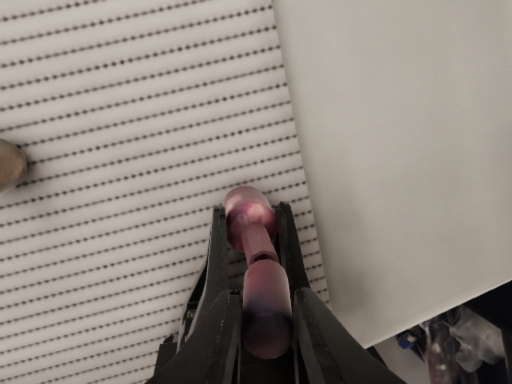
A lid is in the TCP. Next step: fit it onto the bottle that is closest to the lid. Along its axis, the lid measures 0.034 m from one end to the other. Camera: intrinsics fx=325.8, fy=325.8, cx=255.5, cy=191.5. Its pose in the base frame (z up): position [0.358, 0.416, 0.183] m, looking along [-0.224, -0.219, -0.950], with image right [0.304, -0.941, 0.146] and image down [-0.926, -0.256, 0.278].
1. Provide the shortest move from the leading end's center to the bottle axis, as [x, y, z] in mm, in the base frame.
[2.6, 0.3, 0.0]
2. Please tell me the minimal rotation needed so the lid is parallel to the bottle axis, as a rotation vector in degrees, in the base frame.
[10, -3, 0]
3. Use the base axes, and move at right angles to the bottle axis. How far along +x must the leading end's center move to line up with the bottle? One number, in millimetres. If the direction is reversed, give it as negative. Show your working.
Move right ≈ 1.2 mm, along [0.57, -0.82, 0.00]
Move to the far side ≈ -2.3 mm, along [-0.82, -0.57, 0.00]
x: 1.2 × 0.57 + -2.3 × -0.82 = 2.6 mm
Answer: 2.6
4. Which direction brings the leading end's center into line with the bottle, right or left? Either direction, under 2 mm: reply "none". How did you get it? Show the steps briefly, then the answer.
Leading end at [265, 279], bottle at [264, 264]
Gap along the axis ≈ 6.3 mm
Pushed straight on, it lands at [262, 270]
Its miss has a component of 3.2 px left
Scale that way ≈ 2.6 px/mm
Offset = 3.2 / 2.6 = 1.2 mm
Answer: none
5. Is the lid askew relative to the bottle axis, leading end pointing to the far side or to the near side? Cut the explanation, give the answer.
Far side
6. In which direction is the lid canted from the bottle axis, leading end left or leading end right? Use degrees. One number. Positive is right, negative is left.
7
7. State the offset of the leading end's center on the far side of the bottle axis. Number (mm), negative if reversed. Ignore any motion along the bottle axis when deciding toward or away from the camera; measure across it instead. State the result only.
2.3
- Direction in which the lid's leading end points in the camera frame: [0.01, -0.19, 0.98]
